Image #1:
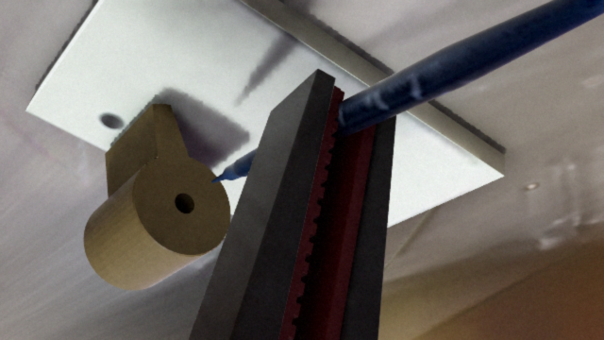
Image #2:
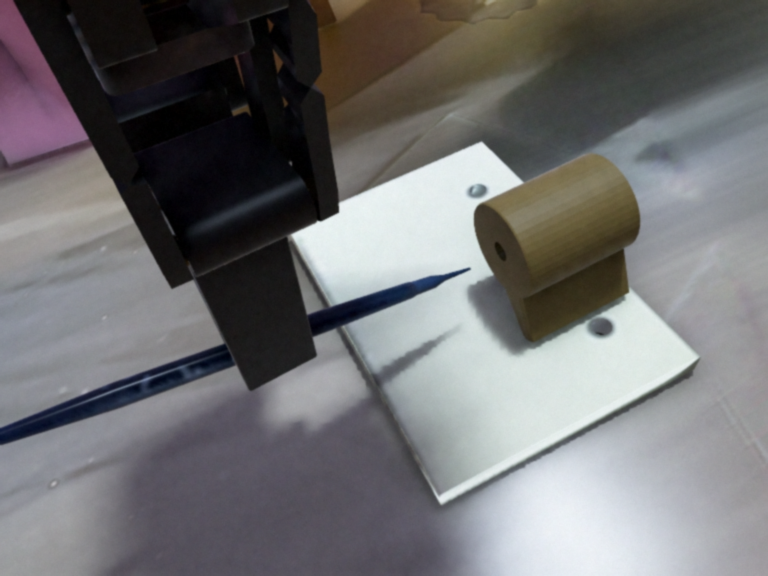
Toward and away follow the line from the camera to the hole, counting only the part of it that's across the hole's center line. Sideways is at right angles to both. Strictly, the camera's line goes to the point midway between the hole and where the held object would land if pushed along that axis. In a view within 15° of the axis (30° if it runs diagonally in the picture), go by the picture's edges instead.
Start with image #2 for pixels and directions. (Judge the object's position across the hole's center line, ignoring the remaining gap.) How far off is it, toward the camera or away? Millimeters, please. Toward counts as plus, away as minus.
-6.9 mm

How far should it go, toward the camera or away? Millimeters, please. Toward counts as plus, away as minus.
+6.9 mm

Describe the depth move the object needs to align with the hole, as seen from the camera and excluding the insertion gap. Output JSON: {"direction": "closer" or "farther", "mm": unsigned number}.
{"direction": "closer", "mm": 6.9}

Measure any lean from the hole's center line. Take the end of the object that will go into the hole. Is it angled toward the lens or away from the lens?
Away from the lens

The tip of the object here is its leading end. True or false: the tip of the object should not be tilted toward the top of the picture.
False

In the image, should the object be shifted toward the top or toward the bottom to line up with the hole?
Toward the top
